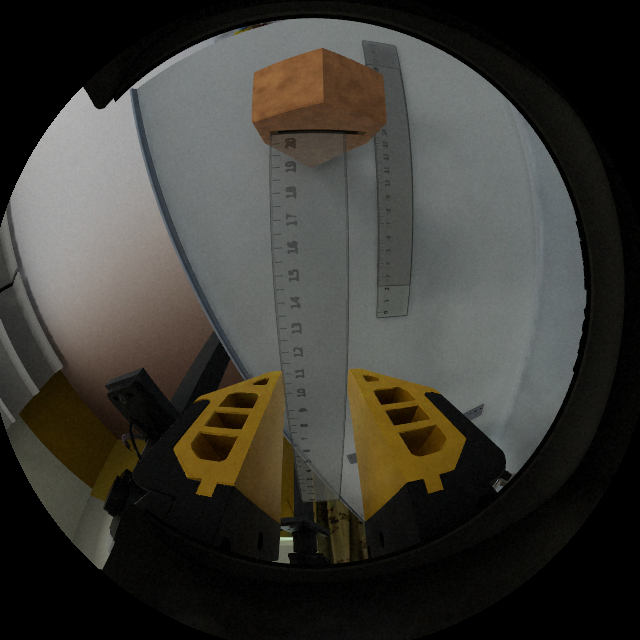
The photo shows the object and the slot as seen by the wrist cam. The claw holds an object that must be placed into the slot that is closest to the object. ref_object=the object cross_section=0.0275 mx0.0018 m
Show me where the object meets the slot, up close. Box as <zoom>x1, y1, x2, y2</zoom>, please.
<zoom>160, 100, 490, 430</zoom>
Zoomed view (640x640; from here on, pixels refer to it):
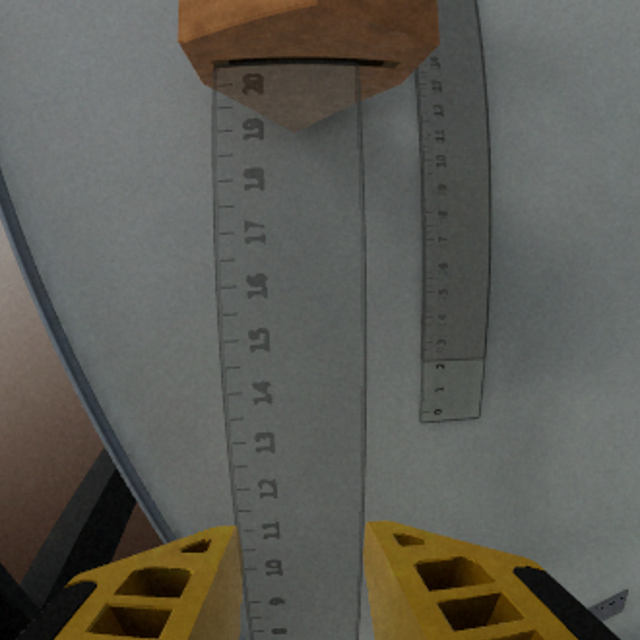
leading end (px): (286, 62)
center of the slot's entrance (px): (306, 60)
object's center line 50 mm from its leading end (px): (292, 311)
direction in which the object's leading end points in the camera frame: [-0.02, -0.95, -0.31]
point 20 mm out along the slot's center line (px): (308, 154)

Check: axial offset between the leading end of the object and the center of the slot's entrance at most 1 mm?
yes
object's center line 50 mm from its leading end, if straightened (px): (290, 307)
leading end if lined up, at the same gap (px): (306, 61)

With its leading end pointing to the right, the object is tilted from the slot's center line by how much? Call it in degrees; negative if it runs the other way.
0

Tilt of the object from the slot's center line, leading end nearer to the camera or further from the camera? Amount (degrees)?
further, 8°

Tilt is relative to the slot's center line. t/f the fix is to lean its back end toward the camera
false
